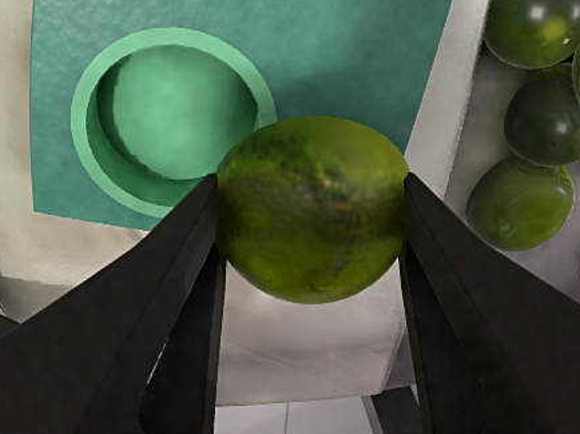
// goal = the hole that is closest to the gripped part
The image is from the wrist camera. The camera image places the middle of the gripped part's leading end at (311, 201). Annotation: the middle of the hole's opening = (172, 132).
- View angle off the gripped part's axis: 42.8 degrees
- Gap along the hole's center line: 25 mm
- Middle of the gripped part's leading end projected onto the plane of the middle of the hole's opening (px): (295, 145)
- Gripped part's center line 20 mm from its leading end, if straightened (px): (330, 262)
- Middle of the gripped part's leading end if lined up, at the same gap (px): (165, 189)

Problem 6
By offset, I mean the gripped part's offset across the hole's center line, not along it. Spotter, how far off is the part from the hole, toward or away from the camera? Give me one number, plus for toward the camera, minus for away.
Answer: -6 mm

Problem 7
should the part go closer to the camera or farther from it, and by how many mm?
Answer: closer to the camera, 6 mm

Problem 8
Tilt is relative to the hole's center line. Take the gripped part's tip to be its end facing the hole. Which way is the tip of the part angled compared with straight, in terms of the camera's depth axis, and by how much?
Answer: Toward the camera, 5.8°

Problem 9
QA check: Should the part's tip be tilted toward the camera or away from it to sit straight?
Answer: The tip should be tilted 5.8° away from the camera.
